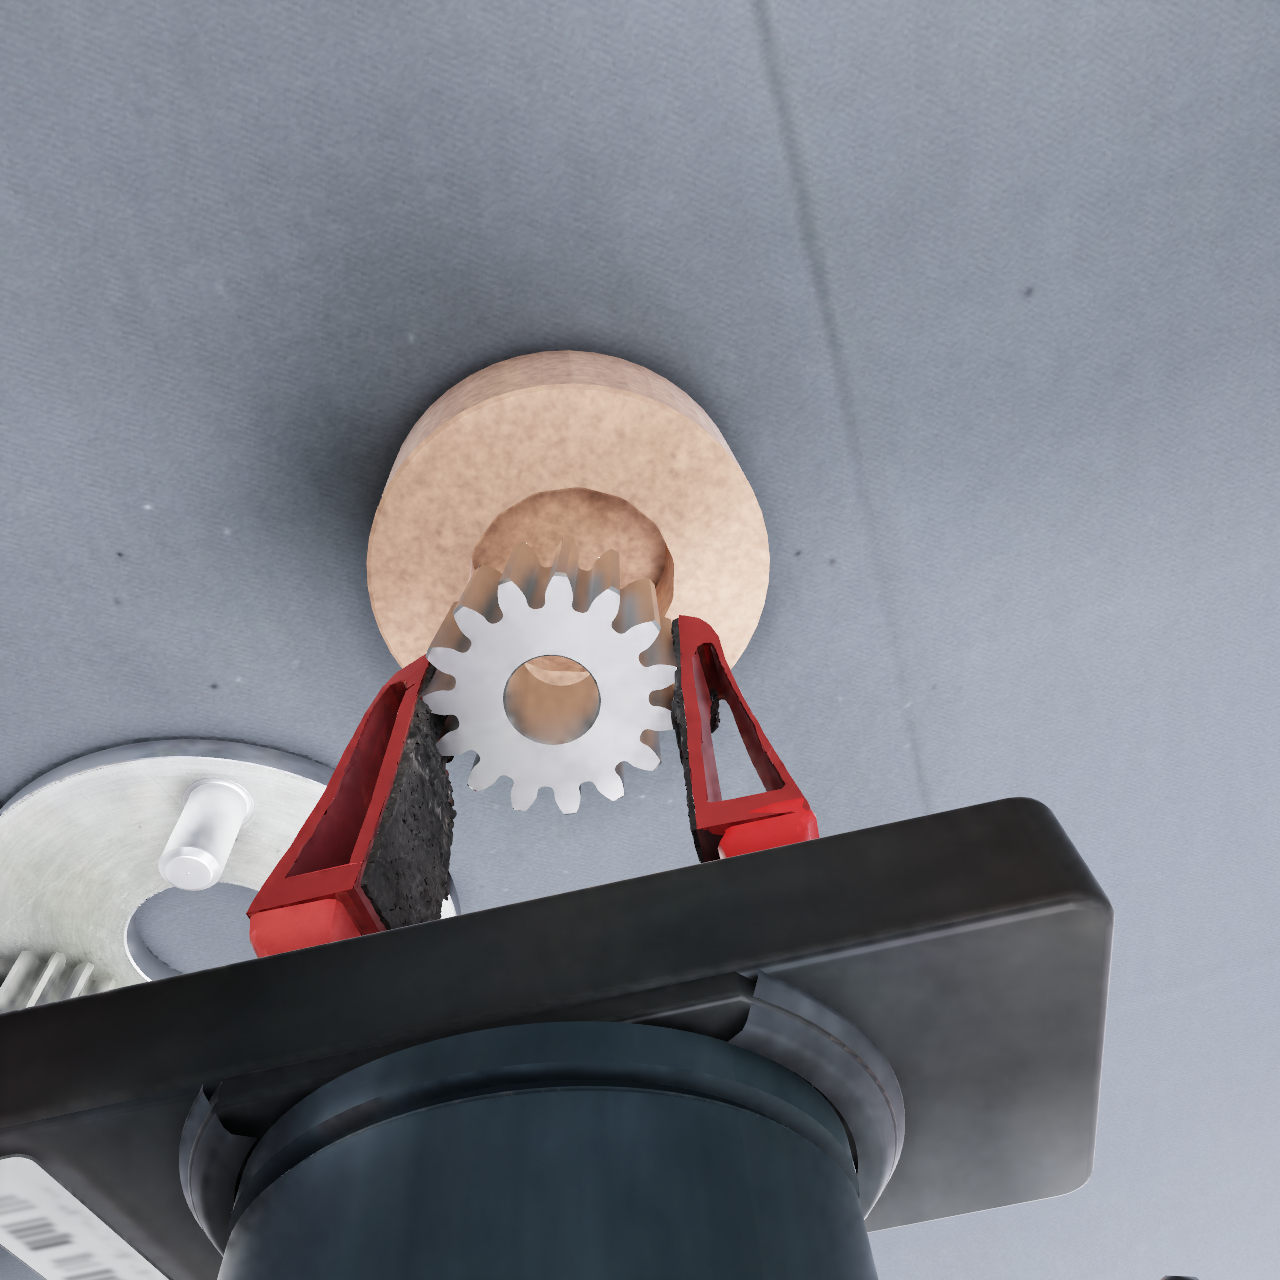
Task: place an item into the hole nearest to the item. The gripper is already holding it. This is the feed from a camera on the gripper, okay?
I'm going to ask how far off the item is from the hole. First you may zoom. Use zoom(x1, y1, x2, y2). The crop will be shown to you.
zoom(280, 330, 750, 800)
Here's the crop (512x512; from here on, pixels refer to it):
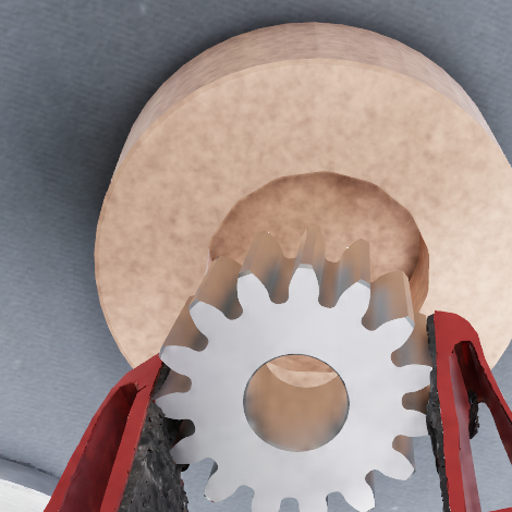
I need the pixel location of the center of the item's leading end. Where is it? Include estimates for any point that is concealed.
(305, 345)
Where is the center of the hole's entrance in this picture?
(318, 277)
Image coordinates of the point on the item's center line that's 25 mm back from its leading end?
(296, 402)
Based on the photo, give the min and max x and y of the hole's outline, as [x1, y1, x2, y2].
[204, 171, 428, 372]
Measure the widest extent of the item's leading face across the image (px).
247 px
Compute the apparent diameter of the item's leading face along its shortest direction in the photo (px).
231 px
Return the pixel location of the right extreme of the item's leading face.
(429, 340)
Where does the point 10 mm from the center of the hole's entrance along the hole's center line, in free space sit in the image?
(320, 301)
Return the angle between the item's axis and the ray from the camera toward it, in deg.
20 degrees
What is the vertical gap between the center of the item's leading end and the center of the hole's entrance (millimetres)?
31.0 mm
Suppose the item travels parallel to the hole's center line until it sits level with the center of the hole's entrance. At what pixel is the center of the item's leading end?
(301, 265)
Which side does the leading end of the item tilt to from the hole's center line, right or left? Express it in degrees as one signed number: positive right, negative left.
4
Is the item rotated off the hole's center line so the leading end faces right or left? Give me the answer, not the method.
right
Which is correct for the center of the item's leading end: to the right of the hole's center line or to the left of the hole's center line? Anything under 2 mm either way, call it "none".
left
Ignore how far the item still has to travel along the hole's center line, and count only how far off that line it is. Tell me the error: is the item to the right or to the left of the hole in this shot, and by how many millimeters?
To the left, 3.2 millimeters
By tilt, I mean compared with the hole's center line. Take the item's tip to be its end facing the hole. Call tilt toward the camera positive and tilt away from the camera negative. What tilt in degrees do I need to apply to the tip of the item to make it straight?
+11°
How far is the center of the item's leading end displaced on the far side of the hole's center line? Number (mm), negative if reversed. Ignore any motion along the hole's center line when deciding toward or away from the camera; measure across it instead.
-2.9
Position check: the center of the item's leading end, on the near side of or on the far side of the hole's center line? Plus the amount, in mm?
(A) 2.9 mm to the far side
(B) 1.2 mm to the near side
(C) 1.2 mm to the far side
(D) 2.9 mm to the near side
D
